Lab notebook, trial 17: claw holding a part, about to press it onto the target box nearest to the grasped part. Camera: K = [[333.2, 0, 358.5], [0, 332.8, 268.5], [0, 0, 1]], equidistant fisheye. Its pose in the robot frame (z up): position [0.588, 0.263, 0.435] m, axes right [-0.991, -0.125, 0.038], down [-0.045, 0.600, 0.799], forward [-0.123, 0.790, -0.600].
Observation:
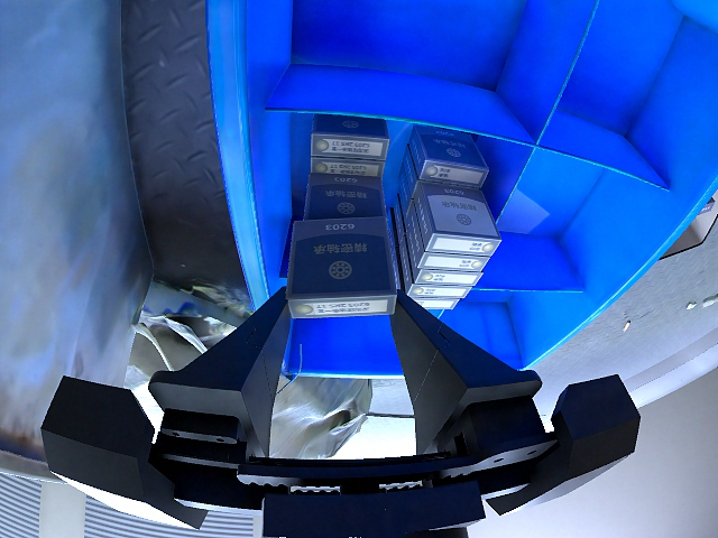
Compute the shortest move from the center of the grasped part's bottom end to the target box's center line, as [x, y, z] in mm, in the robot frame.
[-4.1, -2.5, 0.0]
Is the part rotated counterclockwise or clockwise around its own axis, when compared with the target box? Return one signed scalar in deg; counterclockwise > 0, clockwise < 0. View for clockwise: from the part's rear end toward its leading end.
8
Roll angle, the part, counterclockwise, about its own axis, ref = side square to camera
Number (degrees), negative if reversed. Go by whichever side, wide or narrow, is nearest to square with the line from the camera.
3
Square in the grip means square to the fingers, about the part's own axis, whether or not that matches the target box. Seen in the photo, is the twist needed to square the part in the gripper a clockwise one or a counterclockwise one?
It's a clockwise twist.
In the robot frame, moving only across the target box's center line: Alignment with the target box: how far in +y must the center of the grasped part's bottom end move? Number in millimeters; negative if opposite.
-2
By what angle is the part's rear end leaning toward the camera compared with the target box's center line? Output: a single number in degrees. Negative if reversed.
1
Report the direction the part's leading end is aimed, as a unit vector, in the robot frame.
[0.01, 0.02, -1.00]
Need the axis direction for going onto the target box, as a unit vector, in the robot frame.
[0.00, 0.00, -1.00]
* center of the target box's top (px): [347, 166]
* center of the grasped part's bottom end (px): [340, 229]
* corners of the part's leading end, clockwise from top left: [293, 220], [386, 215], [384, 238], [298, 242]
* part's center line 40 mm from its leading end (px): [341, 296]
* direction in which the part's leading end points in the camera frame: [-0.05, -0.79, 0.61]
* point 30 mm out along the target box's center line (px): [348, 198]
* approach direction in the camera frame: [-0.04, -0.80, 0.60]
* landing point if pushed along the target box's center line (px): [340, 168]
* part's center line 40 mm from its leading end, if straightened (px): [340, 297]
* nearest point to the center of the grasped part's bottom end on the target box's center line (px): [349, 226]
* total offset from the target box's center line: 5 mm
